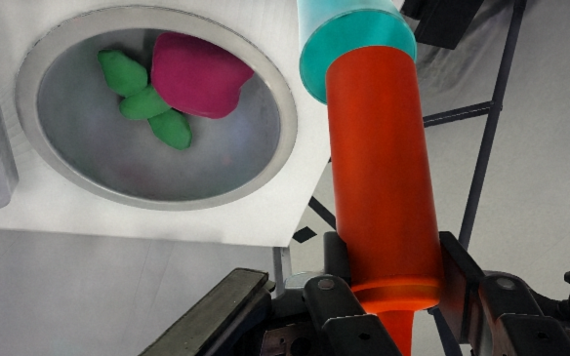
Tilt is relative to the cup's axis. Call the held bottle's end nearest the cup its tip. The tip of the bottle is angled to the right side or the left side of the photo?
It is angled to the right side.
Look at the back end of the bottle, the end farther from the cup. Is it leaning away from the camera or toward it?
Away
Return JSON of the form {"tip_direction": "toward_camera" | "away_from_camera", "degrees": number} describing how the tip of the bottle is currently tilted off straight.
{"tip_direction": "toward_camera", "degrees": 15}
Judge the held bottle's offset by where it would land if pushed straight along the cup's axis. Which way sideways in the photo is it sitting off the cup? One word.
right
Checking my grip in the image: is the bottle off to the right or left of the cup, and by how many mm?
Right, 3 mm
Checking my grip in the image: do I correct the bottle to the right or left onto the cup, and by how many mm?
Left, 3 mm
